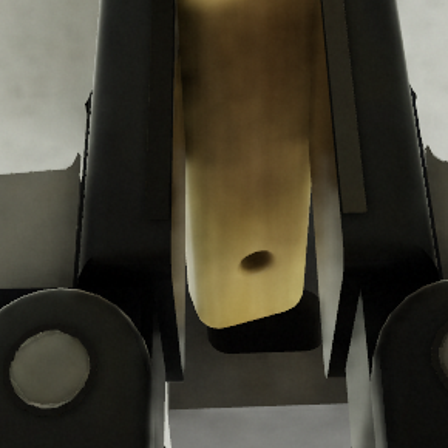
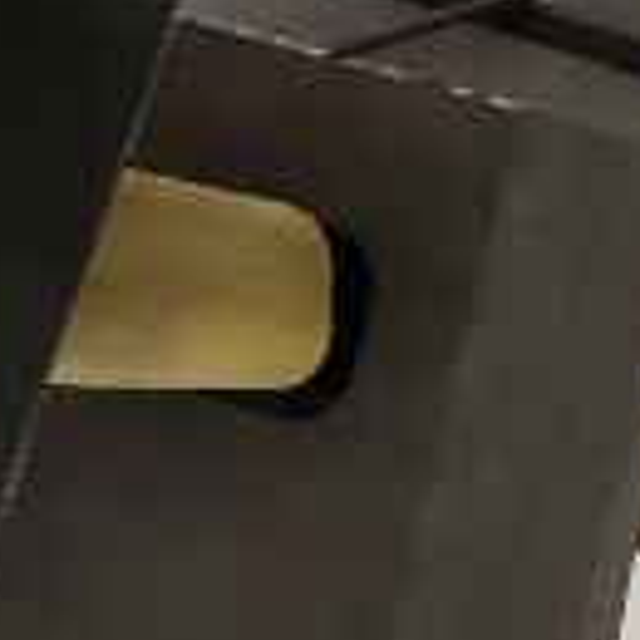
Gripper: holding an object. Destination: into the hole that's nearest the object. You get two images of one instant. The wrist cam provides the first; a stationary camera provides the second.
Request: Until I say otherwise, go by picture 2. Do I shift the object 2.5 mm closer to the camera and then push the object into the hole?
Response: Not yet. That move goes the wrong way. Roll the object 15° clockwise, as seen from its back end. Move the object 2.5 mm farther from the camera. Then push it straight in.

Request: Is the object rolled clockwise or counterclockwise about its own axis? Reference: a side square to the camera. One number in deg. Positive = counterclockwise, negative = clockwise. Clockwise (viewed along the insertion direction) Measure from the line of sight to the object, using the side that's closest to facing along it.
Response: 8
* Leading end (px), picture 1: (245, 300)
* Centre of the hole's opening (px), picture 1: (265, 320)
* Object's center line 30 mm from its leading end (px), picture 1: (245, 131)
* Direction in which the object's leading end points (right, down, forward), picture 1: [0.04, 0.71, 0.70]
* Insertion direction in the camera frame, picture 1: [0.04, 0.71, 0.70]
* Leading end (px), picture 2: (218, 301)
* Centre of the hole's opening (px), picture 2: (220, 297)
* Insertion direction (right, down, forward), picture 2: [0.33, -0.08, 0.94]
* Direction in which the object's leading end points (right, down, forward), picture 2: [0.32, -0.07, 0.94]
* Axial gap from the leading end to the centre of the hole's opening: 4.7 mm
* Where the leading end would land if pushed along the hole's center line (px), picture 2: (268, 307)
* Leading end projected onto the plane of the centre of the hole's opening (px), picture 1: (245, 322)
